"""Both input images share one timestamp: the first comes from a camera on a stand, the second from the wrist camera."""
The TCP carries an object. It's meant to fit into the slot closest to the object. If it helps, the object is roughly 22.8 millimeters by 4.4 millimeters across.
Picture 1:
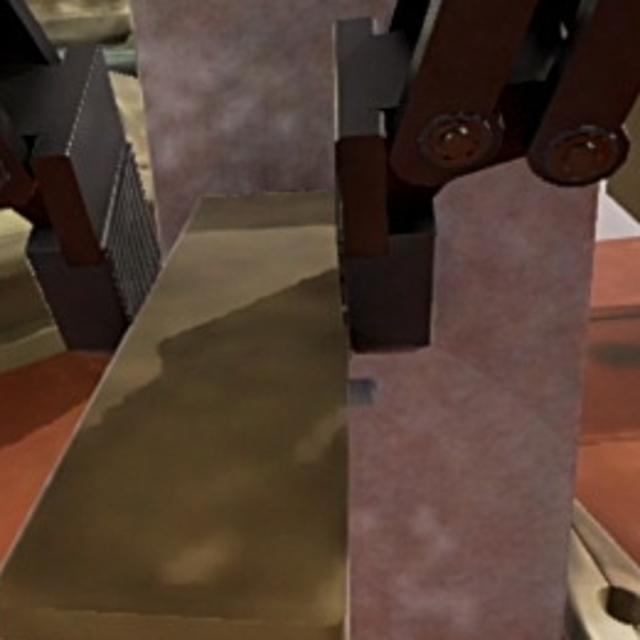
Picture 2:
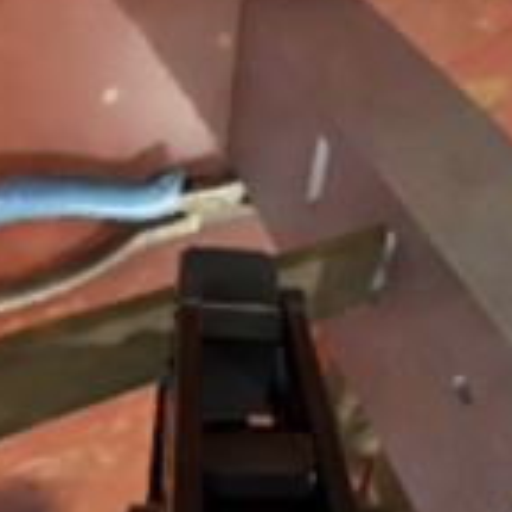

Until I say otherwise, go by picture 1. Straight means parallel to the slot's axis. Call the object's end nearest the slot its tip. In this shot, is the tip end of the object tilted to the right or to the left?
It's tilted to the right.

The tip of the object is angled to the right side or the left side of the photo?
It is angled to the right side.

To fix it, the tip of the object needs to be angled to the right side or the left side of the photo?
It needs to be angled to the left side.

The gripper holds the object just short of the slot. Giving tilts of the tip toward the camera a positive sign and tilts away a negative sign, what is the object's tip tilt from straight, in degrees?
-7°

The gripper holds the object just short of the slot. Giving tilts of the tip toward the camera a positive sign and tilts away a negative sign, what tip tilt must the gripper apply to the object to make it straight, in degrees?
+7°

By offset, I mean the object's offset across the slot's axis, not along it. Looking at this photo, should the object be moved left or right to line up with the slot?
It should be moved right.

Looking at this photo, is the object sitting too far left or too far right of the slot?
It's sitting too far left.

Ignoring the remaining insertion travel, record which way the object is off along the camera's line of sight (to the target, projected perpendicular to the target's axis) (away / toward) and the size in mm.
Toward, 1.6 mm

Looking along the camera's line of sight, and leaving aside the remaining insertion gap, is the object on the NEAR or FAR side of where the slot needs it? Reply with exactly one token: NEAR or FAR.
NEAR
